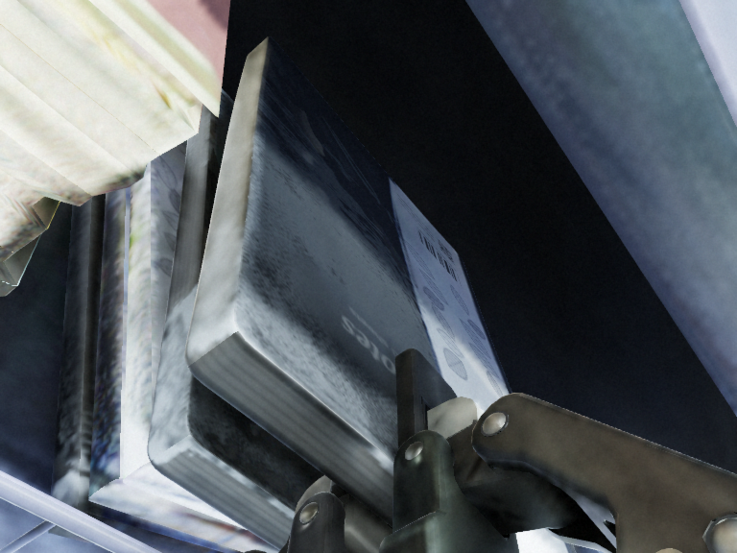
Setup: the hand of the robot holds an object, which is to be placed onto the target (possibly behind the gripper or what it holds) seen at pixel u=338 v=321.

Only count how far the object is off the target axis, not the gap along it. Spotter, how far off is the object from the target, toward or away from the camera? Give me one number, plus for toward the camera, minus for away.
+23.8 mm
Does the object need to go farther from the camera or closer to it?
Farther from the camera, by 23.8 mm.
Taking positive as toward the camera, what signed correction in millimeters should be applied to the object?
-23.8 mm
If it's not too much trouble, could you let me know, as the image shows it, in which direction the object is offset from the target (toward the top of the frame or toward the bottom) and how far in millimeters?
Toward the bottom of the frame, 0.7 mm
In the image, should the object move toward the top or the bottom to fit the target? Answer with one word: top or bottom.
top
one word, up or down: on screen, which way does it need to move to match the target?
up
